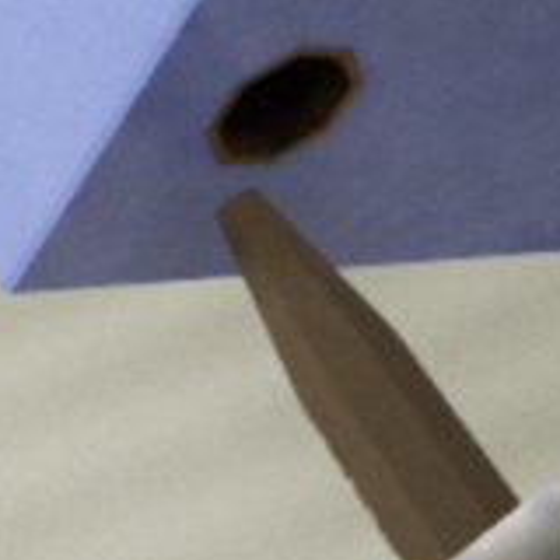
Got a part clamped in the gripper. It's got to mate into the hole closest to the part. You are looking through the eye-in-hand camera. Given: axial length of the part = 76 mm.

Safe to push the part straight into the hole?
No. Tilt the part's rear end 7° towards the camera, pivoting on its leading end. Shift the part 5.3 mm right. Then guide it straight in.
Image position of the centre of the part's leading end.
[233, 200]
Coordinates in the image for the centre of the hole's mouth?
[285, 107]
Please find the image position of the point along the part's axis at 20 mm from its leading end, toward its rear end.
[427, 486]
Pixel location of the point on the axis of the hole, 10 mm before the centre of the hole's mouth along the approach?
[372, 240]
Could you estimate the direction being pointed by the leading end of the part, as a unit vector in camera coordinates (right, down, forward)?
[-0.55, -0.80, 0.24]
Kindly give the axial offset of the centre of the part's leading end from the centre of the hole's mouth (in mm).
3.0 mm
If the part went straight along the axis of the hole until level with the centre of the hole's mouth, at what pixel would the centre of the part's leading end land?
[209, 161]
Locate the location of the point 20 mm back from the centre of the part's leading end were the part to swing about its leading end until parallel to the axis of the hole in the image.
[412, 480]
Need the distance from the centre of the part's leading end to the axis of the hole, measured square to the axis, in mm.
5.3 mm
